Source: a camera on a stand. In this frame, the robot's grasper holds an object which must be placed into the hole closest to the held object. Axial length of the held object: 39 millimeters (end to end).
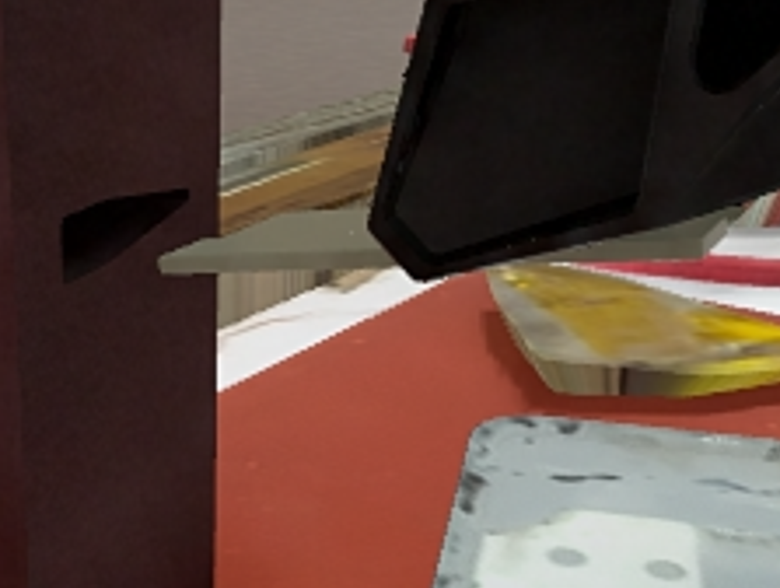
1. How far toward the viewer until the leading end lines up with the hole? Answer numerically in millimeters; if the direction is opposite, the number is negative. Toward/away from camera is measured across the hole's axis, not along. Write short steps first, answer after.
Leading end at (224, 238), hole at (131, 220)
Gap along the axis ≈ 7.8 mm
Pushed straight in, it lands at (139, 229)
Its miss has a component of 8.5 px away from the viewer
Scale that way ≈ 5.26 px/mm
Offset = 8.5 / 5.26 = 1.6 mm
So: 1.6

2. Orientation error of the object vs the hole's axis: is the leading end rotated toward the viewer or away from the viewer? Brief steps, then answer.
If it were straight, the object would be seen about 68° from end-on
It's seen about 58° from end-on
Its tail end leans 68 - 58 = 10° toward the viewer, so its leading end points away from the viewer
So: away

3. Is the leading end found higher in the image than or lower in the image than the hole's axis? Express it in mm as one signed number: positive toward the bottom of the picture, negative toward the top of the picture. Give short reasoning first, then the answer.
Leading end at (224, 238), hole at (131, 220)
Gap along the axis ≈ 7.8 mm
Pushed straight in, it lands at (139, 229)
Its miss has a component of 7.9 px toward the bottom of the picture
Scale that way ≈ 12.07 px/mm
Offset = 7.9 / 12.07 = 0.7 mm
So: 0.7

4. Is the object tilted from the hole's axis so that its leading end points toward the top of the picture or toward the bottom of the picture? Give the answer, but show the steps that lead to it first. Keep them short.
Leading end at (224, 238)
30 mm back along its center line: (596, 221)
If it were straight, that would be at (608, 279)
The difference has a component of 54.9 px toward the top of the picture
At about 14.47 px/mm, that's 54.9 / 14.47 = 3.8 mm
Its tail end leans asin(3.8 / 30) = 7° that way, so its leading end points toward the bottom of the picture
So: down

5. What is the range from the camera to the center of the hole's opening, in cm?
10.9 cm
